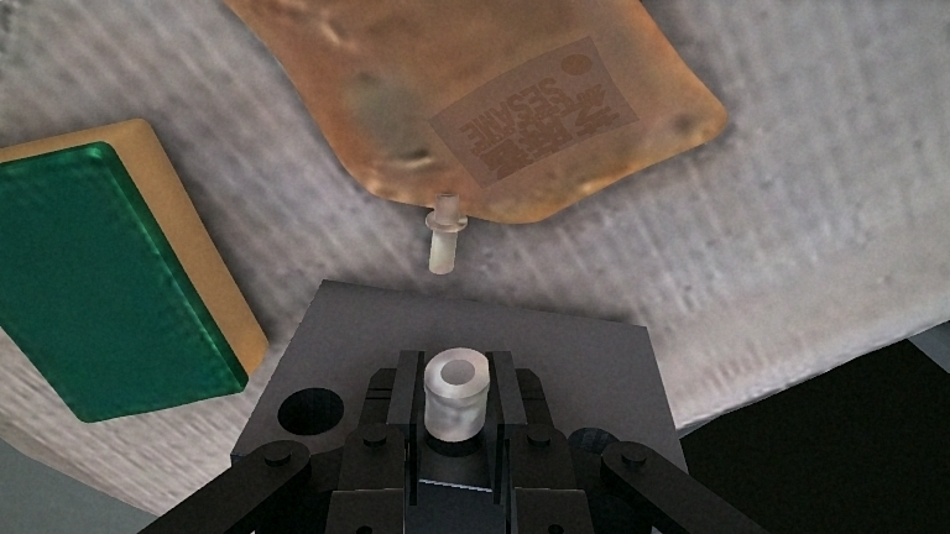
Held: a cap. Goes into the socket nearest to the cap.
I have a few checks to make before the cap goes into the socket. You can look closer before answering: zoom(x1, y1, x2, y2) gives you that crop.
zoom(360, 360, 520, 520)
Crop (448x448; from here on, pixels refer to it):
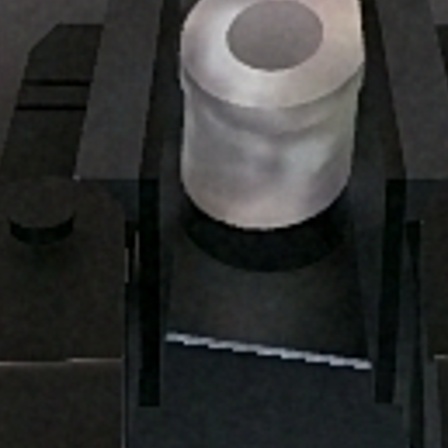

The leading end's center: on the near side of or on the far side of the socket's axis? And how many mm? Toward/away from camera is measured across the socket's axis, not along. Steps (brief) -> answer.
Leading end at (262, 170), socket at (264, 199)
Gap along the axis ≈ 8.1 mm
Pushed straight in, it lands at (253, 227)
Its miss has a component of 29.0 px to the near side
Scale that way ≈ 7.54 px/mm
Offset = 29.0 / 7.54 = 3.8 mm
Answer: 3.8 mm to the near side

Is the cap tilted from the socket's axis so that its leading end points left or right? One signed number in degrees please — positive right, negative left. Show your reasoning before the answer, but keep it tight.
Leading end at (262, 170)
10 mm back along its center line: (268, 98)
If it were straight, that would be at (273, 96)
The difference has a component of 5.4 px left
At about 10.6 px/mm, that's 5.4 / 10.6 = 0.5 mm
Its rear end leans asin(0.5 / 10) = 3° that way, so its leading end points right
Answer: 3

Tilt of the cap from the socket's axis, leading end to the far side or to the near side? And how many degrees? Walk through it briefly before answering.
Leading end at (262, 170)
10 mm back along its center line: (268, 98)
If it were straight, that would be at (273, 96)
The difference has a component of 2.4 px to the near side
At about 7.45 px/mm, that's 2.4 / 7.45 = 0.3 mm
Its rear end leans asin(0.3 / 10) = 2° that way, so its leading end points to the far side
Answer: 2 degrees to the far side

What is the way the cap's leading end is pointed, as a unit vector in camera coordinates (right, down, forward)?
[-0.07, 0.83, 0.55]
